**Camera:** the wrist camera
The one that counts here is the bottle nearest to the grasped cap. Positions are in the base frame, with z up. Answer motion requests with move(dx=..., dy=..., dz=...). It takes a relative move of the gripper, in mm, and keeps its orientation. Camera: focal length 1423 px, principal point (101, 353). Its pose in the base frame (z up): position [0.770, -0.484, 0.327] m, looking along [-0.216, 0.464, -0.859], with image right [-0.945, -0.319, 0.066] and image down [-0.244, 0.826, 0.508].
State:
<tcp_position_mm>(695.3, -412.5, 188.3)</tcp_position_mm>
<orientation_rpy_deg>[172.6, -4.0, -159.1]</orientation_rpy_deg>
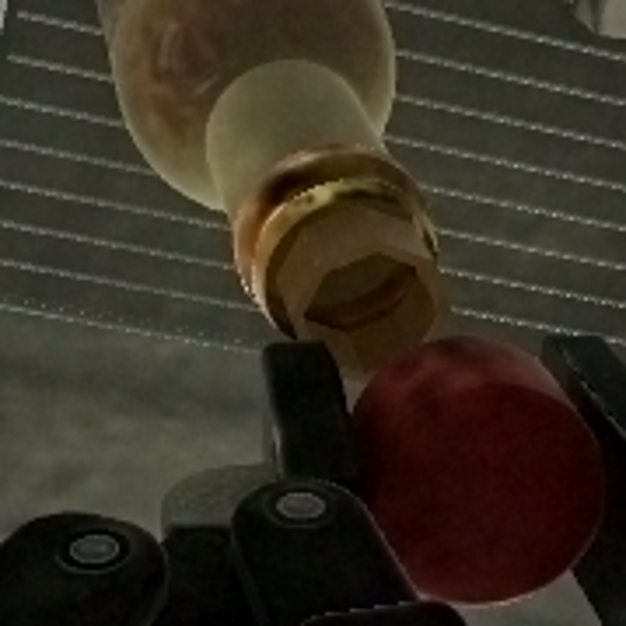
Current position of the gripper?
(695.3, -412.5, 188.3)
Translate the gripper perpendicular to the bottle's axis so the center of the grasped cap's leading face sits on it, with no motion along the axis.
move(dx=4.6, dy=-1.0, dz=0.0)
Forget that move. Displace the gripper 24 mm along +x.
move(dx=24.0, dy=0.0, dz=0.0)
